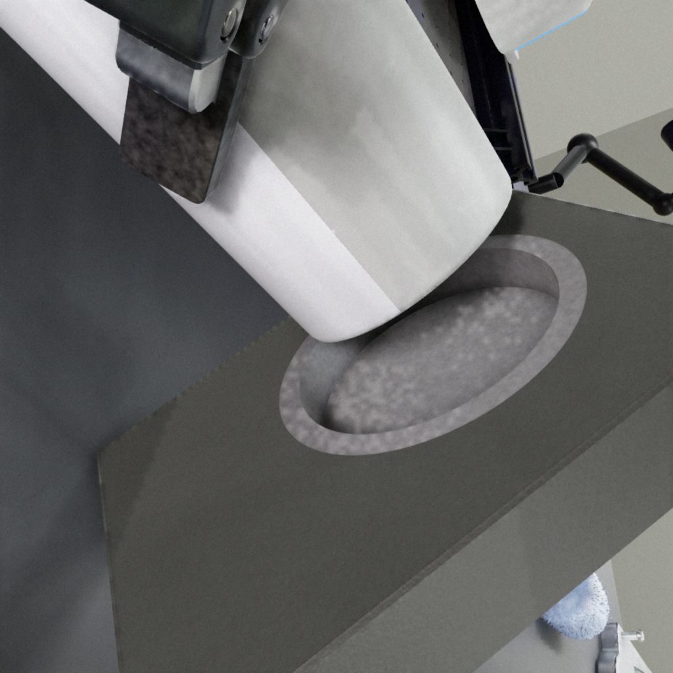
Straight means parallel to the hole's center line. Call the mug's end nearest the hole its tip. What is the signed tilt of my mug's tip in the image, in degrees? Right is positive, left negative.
10.1°
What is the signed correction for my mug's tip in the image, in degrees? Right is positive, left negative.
-10.1°
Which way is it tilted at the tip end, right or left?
right
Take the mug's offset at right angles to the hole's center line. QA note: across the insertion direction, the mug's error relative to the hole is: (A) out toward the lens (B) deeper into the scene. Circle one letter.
B
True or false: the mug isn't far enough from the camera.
False
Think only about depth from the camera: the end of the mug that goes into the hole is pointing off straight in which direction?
Toward the camera
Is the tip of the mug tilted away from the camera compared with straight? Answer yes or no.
no
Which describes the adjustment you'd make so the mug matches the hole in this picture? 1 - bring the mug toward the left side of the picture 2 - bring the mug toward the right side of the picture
1
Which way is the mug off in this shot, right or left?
It's off to the right.
